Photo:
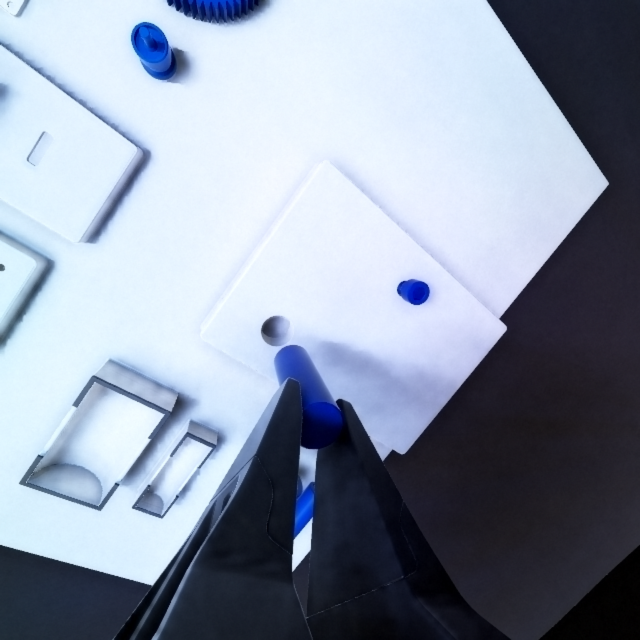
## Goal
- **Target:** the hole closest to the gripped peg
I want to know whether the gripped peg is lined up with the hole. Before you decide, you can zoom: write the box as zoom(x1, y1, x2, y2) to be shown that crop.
zoom(180, 270, 380, 470)
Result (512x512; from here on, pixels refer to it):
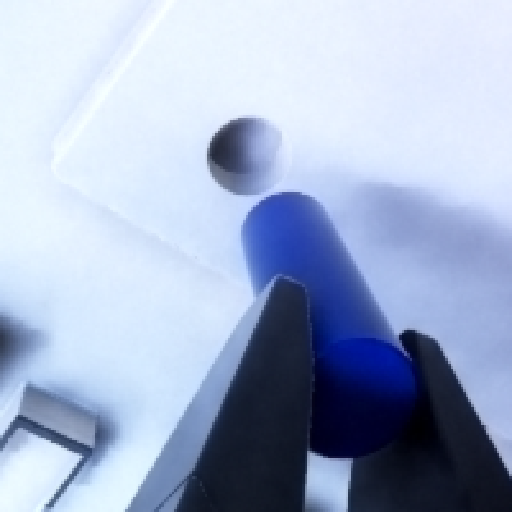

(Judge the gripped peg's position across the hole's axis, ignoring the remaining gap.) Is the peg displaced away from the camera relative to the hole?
Yes

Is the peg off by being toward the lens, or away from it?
Away from the lens, 5 mm.

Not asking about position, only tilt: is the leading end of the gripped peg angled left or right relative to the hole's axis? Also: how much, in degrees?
Left, 1°

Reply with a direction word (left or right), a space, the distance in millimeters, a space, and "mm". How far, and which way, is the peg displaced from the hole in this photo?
right 2 mm

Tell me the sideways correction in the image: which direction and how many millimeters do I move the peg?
Left, 2 mm

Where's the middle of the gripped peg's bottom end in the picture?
[286, 234]

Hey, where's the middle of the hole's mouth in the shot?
[249, 156]

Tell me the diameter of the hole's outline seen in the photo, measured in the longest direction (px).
84 px

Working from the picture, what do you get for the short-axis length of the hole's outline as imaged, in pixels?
78 px

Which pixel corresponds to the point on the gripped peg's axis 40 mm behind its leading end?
[337, 360]

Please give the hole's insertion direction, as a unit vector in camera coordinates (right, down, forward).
[-0.23, -0.28, 0.93]

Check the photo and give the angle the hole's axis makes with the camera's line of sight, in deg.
19°

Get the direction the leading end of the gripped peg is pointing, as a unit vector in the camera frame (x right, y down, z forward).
[-0.24, -0.27, 0.93]

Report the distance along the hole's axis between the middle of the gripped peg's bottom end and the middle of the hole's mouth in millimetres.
31 mm

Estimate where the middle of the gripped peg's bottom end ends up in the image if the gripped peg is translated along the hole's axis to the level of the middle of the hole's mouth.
[264, 173]

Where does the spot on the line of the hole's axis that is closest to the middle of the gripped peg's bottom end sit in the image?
[269, 214]

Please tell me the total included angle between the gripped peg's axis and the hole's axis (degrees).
1°
